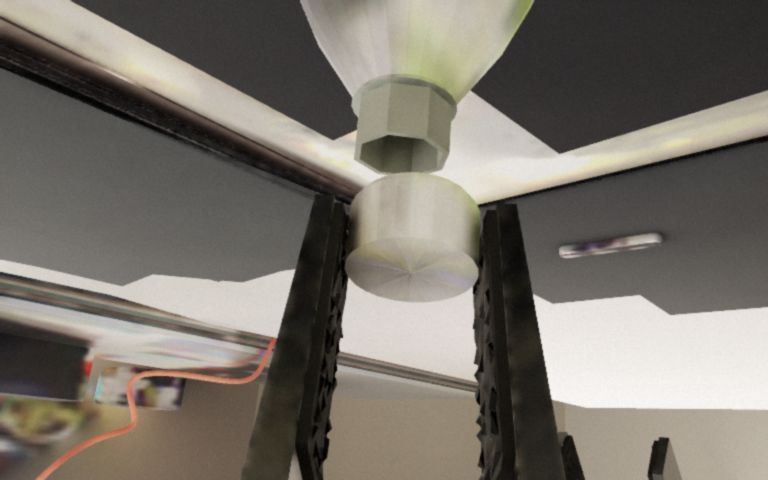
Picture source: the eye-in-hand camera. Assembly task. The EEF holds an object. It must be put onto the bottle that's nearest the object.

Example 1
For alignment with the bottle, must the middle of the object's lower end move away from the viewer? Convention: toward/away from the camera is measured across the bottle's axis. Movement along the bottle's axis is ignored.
Yes
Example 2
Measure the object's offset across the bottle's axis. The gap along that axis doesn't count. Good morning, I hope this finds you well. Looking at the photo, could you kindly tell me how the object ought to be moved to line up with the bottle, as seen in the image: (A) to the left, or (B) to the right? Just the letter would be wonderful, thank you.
A
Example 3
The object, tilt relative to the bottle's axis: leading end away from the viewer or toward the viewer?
Away
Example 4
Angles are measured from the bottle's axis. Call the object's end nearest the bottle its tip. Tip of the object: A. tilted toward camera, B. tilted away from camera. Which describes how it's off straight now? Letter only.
B
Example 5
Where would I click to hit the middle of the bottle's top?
(400, 156)
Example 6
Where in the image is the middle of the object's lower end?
(415, 208)
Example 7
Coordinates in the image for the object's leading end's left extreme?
(353, 204)
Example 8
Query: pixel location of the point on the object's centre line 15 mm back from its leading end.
(411, 267)
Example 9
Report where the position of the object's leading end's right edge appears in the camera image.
(477, 213)
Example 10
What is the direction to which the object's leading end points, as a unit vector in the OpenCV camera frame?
[0.08, -0.85, 0.53]
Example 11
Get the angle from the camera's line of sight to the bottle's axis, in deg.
62°
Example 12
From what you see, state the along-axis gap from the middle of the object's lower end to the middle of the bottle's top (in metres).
0.015 m
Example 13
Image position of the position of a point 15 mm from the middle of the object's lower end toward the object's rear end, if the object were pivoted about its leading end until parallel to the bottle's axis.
(411, 273)
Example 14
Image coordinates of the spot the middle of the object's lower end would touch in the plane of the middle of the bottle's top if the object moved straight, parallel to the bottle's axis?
(419, 149)
